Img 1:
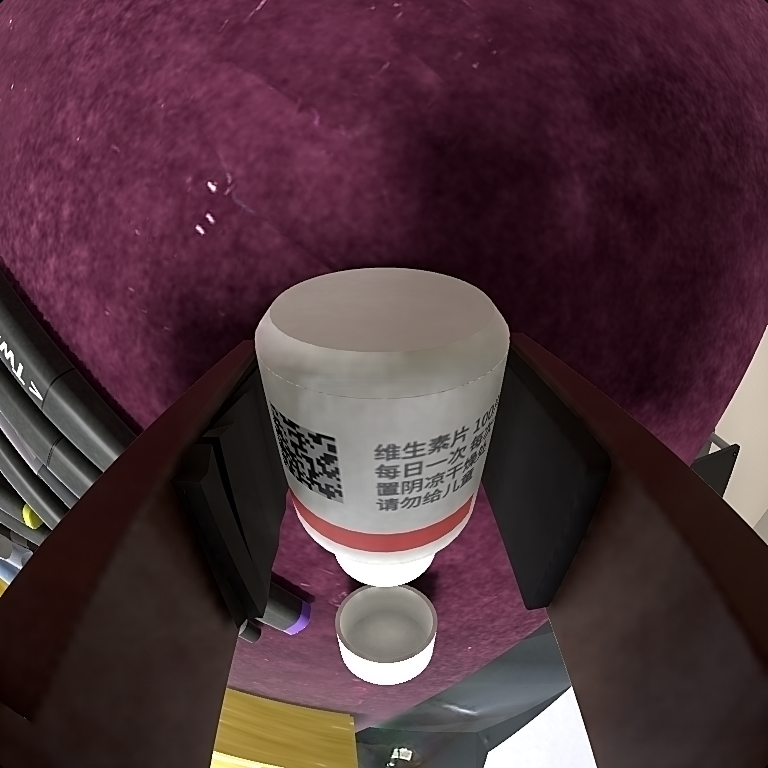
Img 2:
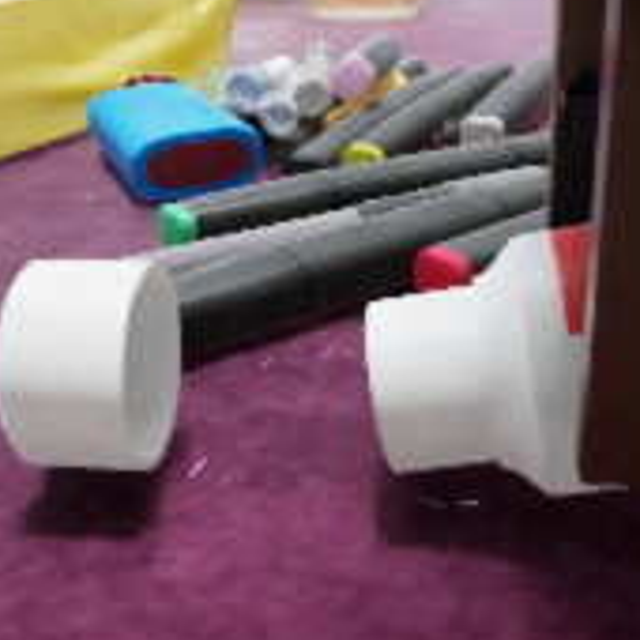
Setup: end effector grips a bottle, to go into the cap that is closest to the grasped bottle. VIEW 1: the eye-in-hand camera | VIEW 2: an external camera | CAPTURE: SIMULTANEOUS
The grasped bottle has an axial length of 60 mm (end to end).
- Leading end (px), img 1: (385, 541)
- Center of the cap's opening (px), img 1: (386, 619)
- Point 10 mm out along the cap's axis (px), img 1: (385, 602)
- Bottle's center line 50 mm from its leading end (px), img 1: (382, 359)
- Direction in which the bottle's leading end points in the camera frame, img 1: [0.01, 0.83, 0.56]
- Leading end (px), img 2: (384, 387)
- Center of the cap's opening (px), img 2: (154, 366)
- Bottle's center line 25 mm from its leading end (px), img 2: (561, 361)
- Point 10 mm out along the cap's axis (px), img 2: (220, 369)
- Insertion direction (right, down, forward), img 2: [-0.99, -0.04, 0.10]
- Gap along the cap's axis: 33.9 mm
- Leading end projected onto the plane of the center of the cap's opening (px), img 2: (154, 377)
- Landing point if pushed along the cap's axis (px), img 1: (386, 615)

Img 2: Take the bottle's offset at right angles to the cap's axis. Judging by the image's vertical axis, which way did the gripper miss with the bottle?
Down

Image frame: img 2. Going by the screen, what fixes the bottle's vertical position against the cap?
Bring it higher

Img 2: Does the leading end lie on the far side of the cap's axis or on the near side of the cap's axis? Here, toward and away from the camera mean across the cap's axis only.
Far side

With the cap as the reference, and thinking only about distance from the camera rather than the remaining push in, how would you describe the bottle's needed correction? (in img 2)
Closer to the camera

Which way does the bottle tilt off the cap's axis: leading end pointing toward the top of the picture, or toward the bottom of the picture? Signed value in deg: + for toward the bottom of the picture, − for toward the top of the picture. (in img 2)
11

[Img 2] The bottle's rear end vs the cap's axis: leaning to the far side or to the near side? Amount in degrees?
Near side, 6°

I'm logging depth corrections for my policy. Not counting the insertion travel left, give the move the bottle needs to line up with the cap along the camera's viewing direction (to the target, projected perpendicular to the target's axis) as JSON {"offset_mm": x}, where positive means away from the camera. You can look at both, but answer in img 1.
{"offset_mm": -1.7}

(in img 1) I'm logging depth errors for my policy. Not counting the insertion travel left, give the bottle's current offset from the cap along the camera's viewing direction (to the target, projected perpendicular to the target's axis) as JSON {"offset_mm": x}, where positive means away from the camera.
{"offset_mm": 1.7}
